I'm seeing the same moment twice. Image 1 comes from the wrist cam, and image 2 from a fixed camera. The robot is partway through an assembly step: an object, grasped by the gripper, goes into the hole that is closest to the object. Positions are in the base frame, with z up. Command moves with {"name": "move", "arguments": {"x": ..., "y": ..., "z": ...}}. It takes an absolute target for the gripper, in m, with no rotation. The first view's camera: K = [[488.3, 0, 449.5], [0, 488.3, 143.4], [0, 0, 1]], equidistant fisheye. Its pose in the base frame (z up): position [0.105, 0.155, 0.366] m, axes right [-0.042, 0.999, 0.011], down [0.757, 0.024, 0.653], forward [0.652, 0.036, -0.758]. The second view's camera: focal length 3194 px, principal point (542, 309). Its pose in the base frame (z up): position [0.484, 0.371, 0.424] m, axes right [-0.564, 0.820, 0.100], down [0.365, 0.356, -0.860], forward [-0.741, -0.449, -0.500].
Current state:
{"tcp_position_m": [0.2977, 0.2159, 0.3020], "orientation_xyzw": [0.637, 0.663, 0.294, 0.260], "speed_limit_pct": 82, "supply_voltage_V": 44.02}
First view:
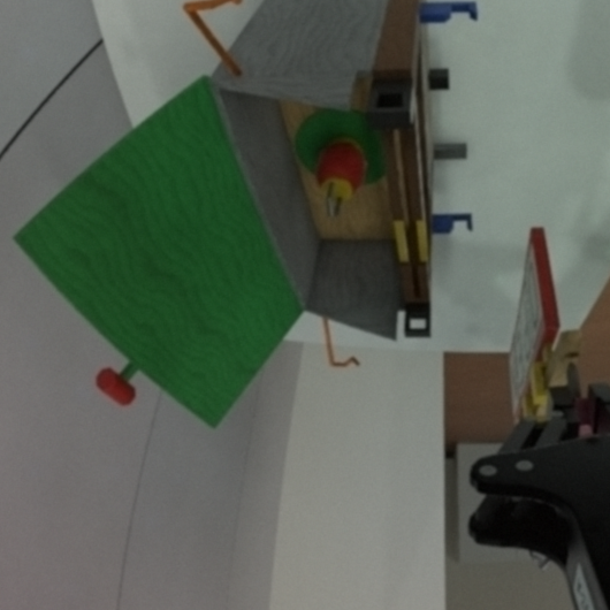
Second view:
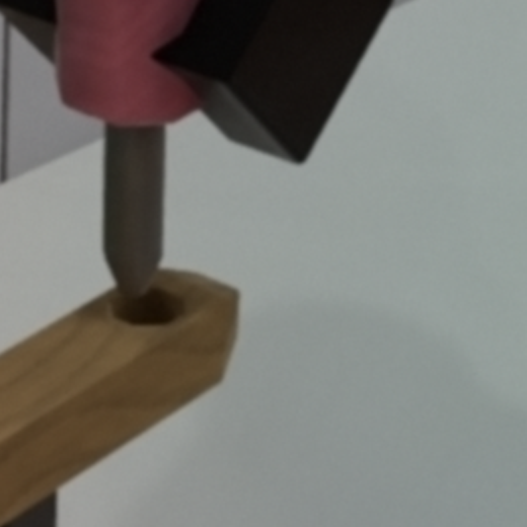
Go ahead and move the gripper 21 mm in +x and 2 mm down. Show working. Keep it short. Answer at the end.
Now at [0.2977, 0.2159, 0.3020]
Move by [0.0210, 0.0000, -0.0020]
x: 0.2977 + 0.0210 = 0.3187
y: 0.2159 + 0.0000 = 0.2159
z: 0.3020 - 0.0020 = 0.3000
Answer: {"name": "move", "arguments": {"x": 0.3187, "y": 0.2159, "z": 0.3000}}
